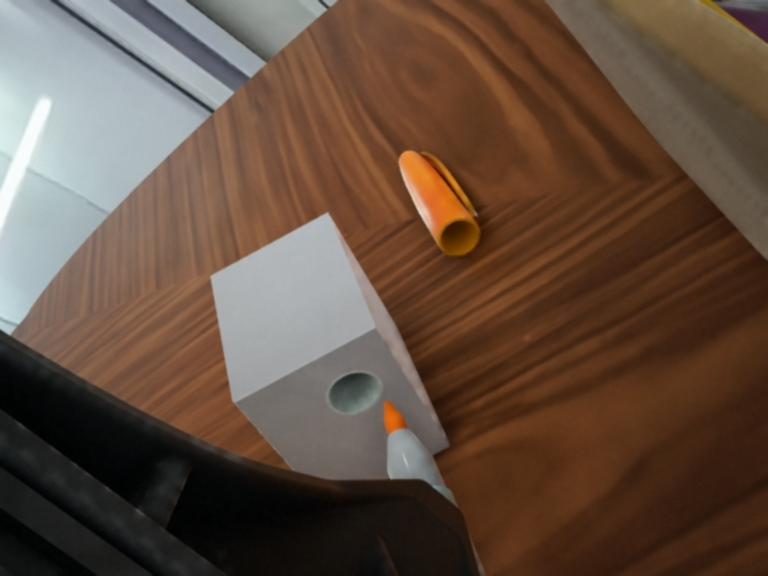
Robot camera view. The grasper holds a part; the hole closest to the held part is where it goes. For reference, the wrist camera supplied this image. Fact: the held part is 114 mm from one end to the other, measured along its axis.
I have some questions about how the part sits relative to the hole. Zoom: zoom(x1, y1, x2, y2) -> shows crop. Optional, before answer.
zoom(260, 330, 460, 530)
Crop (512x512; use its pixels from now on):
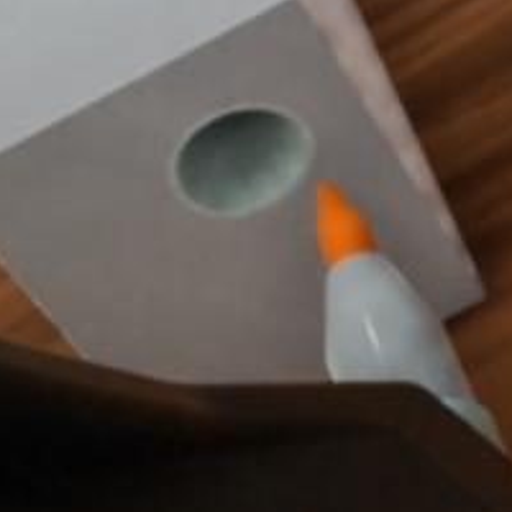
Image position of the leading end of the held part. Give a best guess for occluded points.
(323, 180)
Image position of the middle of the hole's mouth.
(242, 161)
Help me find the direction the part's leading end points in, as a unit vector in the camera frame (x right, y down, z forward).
[-0.30, -0.72, 0.62]
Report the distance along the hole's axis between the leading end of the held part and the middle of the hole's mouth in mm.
4.9 mm
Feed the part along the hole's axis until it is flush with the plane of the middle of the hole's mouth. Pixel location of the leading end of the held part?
(308, 143)
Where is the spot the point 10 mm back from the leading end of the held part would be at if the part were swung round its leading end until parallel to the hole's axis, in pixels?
(355, 262)
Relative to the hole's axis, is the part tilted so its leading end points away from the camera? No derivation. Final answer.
no
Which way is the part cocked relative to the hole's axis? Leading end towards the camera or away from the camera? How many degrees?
12° towards
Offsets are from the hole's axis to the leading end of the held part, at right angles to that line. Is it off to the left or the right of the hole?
right
